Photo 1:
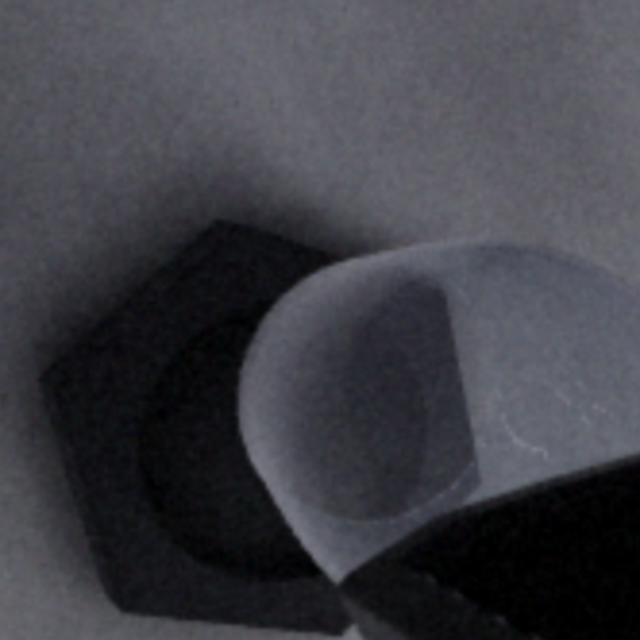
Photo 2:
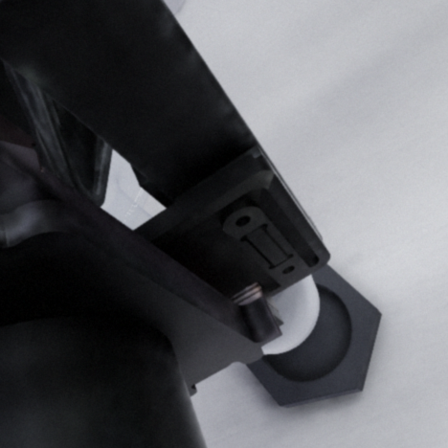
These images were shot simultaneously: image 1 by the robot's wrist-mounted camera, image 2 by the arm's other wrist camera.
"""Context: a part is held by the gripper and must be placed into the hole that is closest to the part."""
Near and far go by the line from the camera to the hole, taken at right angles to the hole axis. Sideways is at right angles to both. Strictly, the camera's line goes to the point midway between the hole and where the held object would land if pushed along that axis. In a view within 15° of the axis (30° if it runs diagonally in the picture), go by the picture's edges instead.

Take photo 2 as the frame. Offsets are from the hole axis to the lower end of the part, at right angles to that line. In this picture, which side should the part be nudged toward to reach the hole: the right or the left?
It should be nudged toward the right.
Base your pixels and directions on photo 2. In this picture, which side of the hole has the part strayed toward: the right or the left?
It has strayed toward the left.
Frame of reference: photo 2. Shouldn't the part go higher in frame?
No
